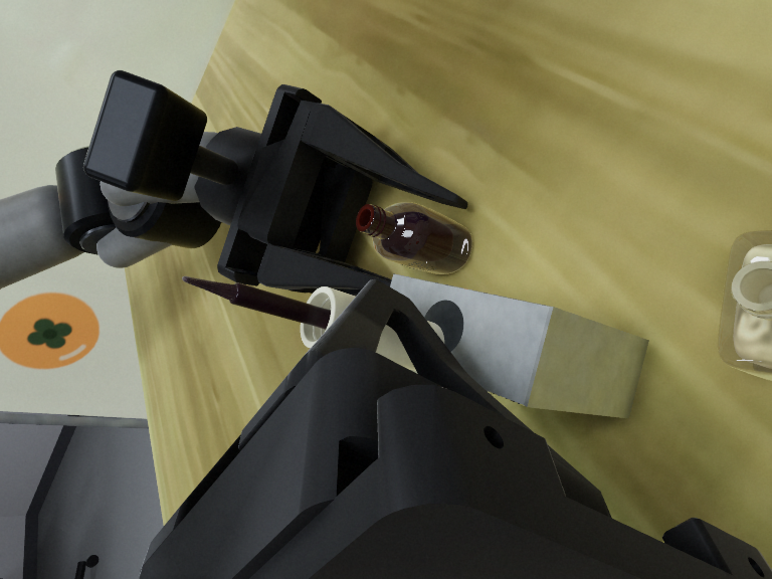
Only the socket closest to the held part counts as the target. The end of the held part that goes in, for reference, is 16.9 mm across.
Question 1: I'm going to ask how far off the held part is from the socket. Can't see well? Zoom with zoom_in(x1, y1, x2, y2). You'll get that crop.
zoom_in(250, 180, 510, 440)
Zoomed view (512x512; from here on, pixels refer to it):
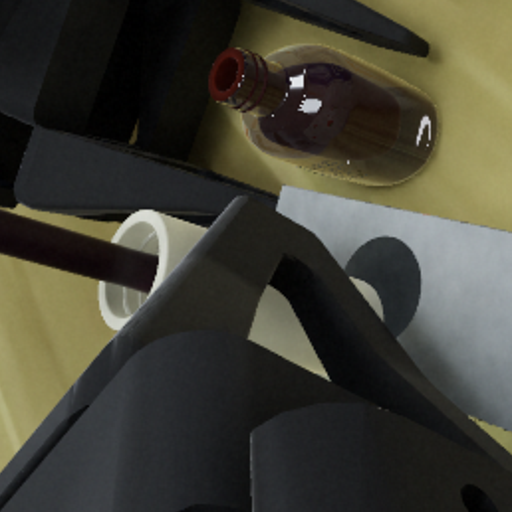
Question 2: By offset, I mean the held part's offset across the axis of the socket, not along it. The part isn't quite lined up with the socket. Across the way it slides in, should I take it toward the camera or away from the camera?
toward
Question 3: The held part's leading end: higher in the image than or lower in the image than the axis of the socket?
lower
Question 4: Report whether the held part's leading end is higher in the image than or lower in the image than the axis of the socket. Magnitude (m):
0.0069 m lower
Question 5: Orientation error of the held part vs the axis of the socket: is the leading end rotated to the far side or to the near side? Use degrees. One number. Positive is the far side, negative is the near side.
-3.6
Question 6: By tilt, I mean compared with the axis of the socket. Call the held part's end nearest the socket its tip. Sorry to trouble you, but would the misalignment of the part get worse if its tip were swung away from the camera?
No
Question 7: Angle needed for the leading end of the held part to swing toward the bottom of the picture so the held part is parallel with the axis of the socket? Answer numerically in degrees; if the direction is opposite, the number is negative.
-2.9
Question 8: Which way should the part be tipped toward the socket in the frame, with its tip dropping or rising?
rising
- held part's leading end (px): (348, 328)
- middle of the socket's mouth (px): (378, 290)
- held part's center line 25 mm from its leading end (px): (223, 294)
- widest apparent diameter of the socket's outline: 111 px
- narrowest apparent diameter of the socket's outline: 81 px
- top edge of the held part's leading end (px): (361, 280)
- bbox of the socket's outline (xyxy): [338, 236, 421, 345]
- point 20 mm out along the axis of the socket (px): (285, 268)
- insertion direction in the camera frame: [0.74, 0.21, 0.64]
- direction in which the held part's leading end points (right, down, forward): [0.77, 0.26, 0.58]
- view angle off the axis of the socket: 43.4°
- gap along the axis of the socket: 0.0016 m
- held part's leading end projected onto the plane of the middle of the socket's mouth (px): (355, 330)
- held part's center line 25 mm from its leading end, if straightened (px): (227, 304)
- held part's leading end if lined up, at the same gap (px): (371, 288)
